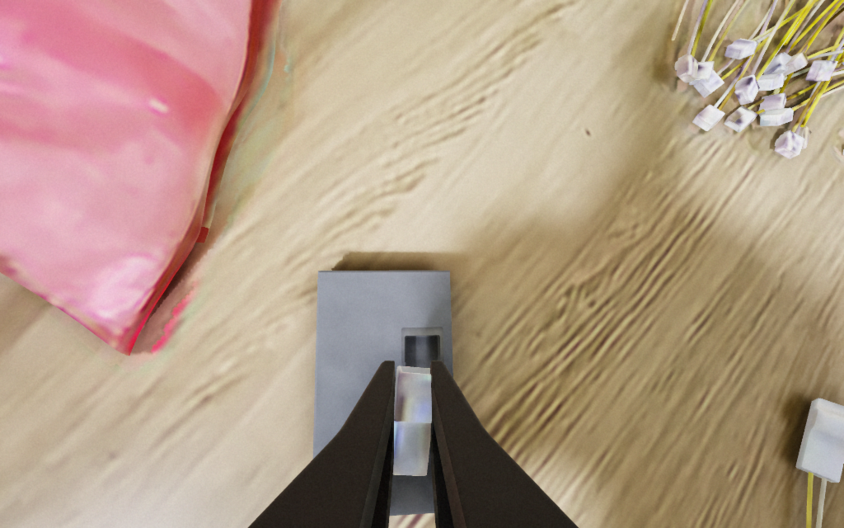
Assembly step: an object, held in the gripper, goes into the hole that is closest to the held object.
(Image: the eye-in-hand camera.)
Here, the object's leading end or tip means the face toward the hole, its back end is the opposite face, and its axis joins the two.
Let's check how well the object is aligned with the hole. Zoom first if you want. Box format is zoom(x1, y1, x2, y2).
zoom(280, 260, 520, 500)
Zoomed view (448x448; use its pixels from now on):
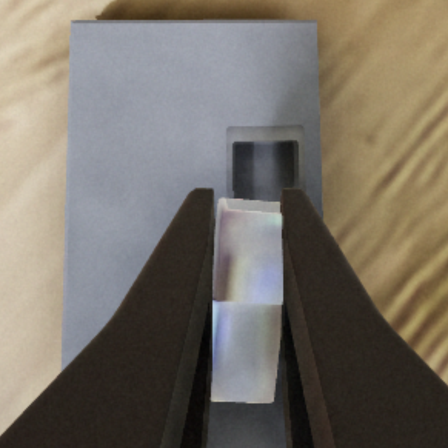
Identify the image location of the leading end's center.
(242, 289)
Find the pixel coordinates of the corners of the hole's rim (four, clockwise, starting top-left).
(232, 141), (298, 140), (302, 306), (234, 309)
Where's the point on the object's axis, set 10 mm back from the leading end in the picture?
(250, 316)
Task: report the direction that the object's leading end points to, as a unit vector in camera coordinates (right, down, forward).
[-0.13, 0.01, 0.99]
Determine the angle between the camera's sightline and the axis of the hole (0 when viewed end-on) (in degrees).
8°
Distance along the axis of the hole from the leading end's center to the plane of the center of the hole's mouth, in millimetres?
Hard to tell from nearly end-on: probably 8 to 23 mm. A side view would help.
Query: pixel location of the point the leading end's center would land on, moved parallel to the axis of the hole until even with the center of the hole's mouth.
(235, 271)
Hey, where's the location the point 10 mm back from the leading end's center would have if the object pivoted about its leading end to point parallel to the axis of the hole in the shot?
(247, 302)
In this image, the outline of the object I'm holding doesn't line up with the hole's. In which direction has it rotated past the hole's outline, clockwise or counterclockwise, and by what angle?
Clockwise, 6°.
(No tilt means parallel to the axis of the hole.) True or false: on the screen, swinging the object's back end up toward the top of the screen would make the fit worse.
False
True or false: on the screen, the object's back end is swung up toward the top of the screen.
False
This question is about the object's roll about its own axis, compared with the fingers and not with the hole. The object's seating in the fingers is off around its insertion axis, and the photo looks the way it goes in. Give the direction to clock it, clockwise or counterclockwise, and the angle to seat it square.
counterclockwise, 6°
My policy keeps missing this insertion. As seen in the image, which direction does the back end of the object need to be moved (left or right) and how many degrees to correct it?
Left, 2 degrees
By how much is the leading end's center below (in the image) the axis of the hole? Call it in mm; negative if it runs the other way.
7.7
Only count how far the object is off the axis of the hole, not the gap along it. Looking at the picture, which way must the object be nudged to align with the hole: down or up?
Up
